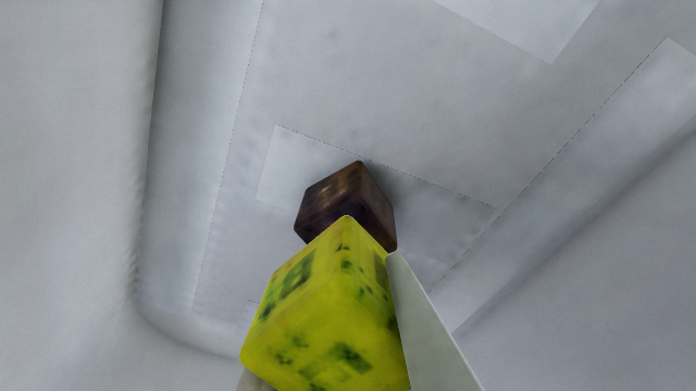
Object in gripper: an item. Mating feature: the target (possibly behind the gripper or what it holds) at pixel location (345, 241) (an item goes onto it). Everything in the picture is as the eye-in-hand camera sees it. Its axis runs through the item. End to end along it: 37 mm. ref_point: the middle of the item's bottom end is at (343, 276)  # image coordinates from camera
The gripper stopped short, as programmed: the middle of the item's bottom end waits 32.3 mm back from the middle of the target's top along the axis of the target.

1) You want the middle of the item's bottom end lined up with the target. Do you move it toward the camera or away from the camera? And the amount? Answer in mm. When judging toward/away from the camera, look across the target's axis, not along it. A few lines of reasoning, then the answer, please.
Leading end at (343, 276), target at (345, 241)
Gap along the axis ≈ 32.3 mm
Pushed straight on, it lands at (349, 220)
Its miss has a component of 21.1 px toward the camera
Scale that way ≈ 1.75 px/mm
Offset = 21.1 / 1.75 = 12.1 mm
Answer: away, 12.1 mm
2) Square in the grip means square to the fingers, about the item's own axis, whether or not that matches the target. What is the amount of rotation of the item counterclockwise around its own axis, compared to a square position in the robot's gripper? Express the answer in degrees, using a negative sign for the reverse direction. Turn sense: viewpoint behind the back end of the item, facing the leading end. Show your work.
Across its leading end, its midline runs from (307, 242) to (377, 307)
Square in the fingers, that would run from (316, 236) to (368, 311)
So it's rolled about 12° counterclockwise
Answer: +12
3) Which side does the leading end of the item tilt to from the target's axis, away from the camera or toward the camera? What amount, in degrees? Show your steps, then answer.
Leading end at (343, 276)
30 mm back along its center line: (339, 347)
If it were straight, that would be at (336, 361)
The difference has a component of 12.2 px toward the camera
At about 2.15 px/mm, that's 12.2 / 2.15 = 5.7 mm
Its back end leans asin(5.7 / 30) = 11° that way, so its leading end points away from the camera
Answer: away, 11 deg
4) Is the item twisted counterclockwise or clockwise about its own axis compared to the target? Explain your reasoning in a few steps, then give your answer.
Across its leading end, its midline runs from (307, 242) to (377, 307)
Matched to the target, that would run from (314, 237) to (370, 311)
So it's rolled about 10° counterclockwise
Answer: counterclockwise
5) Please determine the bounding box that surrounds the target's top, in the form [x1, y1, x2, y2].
[291, 196, 398, 277]
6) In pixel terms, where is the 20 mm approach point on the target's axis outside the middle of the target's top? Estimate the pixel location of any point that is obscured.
(342, 273)
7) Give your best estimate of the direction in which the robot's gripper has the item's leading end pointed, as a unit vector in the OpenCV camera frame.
[0.02, -0.37, 0.93]
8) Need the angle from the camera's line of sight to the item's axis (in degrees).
36 deg
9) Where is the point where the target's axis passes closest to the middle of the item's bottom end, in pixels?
(339, 298)
